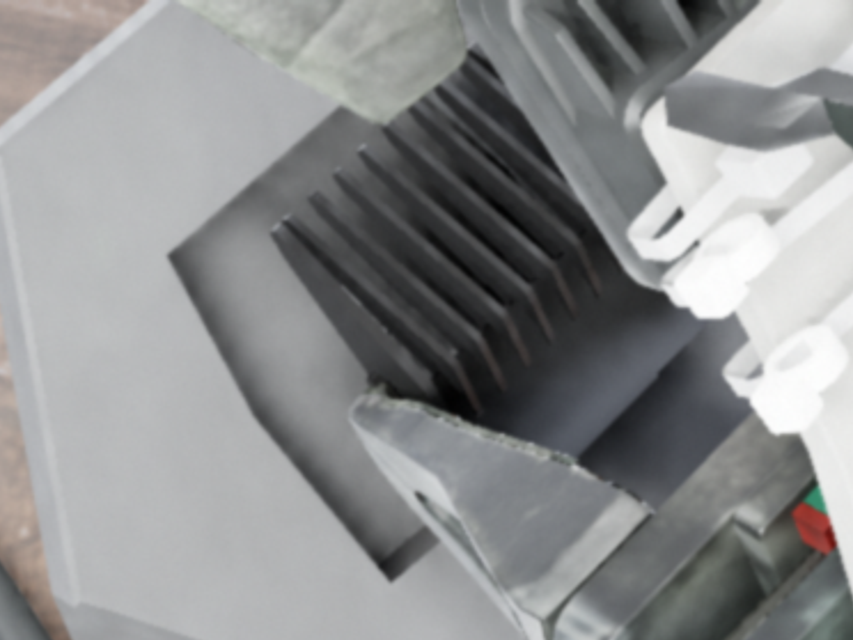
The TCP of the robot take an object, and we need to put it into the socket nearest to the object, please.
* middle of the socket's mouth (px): [410, 310]
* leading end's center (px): [486, 282]
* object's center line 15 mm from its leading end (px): [527, 276]
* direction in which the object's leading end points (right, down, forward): [-0.40, -0.02, 0.92]
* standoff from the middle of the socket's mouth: 5.0 mm
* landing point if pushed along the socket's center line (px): [474, 280]
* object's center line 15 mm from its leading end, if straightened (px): [523, 286]
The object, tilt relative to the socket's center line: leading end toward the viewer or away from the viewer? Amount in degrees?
toward, 1.8°
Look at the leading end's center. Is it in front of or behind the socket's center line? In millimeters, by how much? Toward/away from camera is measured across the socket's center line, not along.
behind, 8.9 mm
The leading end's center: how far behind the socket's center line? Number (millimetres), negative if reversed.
8.9
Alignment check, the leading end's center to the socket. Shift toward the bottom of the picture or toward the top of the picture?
down
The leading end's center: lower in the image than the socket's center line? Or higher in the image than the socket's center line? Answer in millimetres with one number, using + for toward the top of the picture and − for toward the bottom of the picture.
5.5
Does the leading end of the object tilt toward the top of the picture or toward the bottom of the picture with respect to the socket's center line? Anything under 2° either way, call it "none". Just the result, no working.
down
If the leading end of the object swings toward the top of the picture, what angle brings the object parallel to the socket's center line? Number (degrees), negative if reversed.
5.6
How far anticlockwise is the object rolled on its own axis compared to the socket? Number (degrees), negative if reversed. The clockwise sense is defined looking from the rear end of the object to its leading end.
1.0
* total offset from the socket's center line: 10.5 mm
